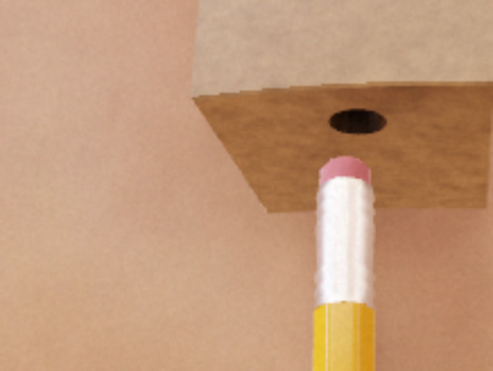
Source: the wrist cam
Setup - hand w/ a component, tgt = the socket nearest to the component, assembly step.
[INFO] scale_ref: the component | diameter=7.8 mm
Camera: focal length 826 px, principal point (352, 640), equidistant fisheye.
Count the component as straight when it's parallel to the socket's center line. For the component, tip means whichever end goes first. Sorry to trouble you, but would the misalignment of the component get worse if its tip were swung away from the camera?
Yes
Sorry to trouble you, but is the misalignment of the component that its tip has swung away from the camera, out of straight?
Yes
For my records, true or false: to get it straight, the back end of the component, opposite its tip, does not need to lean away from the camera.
False
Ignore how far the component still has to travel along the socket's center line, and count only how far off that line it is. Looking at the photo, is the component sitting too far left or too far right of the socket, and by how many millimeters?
Too far left, 1.5 mm
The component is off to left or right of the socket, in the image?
Left
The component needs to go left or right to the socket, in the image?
Right
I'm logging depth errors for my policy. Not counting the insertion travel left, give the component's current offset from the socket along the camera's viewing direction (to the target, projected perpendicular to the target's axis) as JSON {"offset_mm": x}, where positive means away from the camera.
{"offset_mm": -5.4}
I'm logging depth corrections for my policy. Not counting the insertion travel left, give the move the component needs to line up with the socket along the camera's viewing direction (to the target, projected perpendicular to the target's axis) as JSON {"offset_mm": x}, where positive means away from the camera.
{"offset_mm": 5.4}
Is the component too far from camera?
No
